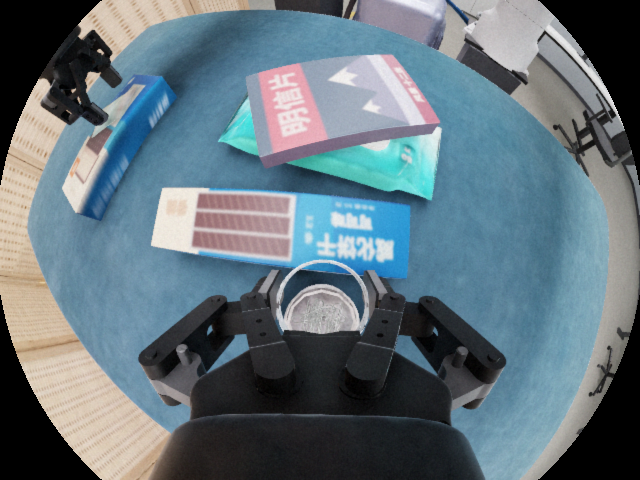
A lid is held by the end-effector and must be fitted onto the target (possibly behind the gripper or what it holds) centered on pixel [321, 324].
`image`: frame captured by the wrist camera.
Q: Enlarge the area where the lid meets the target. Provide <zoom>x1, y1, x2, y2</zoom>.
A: <zoom>220, 220, 410, 410</zoom>
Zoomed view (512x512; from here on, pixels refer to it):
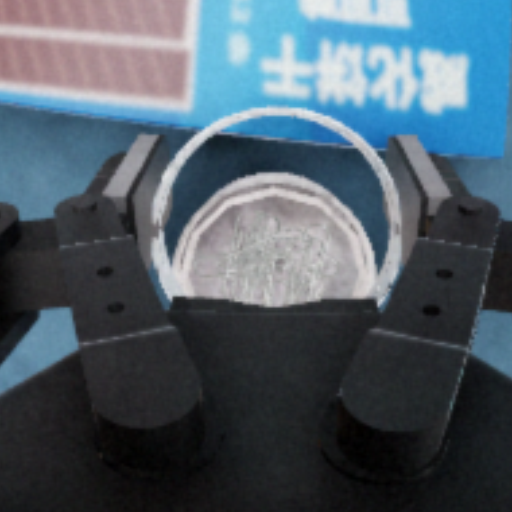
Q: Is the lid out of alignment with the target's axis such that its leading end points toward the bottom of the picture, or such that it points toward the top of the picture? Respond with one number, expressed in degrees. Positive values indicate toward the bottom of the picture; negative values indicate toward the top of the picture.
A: +2
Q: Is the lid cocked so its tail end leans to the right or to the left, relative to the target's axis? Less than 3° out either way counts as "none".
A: none
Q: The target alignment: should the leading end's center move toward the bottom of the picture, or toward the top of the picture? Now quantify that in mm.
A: Down, 16.2 mm
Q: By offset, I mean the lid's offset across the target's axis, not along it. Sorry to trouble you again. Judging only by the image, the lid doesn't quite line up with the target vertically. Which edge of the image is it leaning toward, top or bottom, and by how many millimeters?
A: Top, 16.2 mm
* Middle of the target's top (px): (274, 282)
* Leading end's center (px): (276, 228)
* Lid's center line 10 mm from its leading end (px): (276, 232)
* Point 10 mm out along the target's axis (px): (274, 291)
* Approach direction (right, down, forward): [0.00, 0.15, 0.99]
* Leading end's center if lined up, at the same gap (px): (274, 291)
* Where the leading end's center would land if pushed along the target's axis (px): (276, 223)
